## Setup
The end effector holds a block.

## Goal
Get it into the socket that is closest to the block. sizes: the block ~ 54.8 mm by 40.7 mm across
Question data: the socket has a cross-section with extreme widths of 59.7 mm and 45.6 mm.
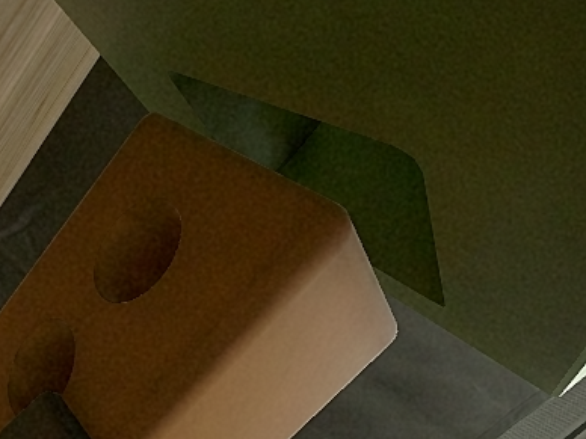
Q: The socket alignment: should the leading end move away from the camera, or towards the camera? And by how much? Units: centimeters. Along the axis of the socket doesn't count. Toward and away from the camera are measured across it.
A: away, 0.38 cm
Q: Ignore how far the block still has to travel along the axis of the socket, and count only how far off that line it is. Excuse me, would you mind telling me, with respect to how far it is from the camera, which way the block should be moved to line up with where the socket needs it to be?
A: Farther from the camera
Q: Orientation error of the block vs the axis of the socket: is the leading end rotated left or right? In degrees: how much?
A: right, 1°
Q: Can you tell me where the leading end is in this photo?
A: [275, 212]
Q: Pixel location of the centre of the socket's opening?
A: [301, 186]
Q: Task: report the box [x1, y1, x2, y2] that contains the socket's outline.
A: [162, 67, 445, 309]
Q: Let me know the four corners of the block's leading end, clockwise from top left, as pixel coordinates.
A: [151, 103], [354, 203], [404, 325], [242, 216]
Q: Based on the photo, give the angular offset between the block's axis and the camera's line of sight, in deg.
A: 79°
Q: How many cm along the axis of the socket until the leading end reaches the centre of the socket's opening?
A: 0.77 cm
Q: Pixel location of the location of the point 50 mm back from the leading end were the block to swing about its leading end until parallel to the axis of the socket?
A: [119, 393]
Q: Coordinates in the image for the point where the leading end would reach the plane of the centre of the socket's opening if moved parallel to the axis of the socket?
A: [303, 179]
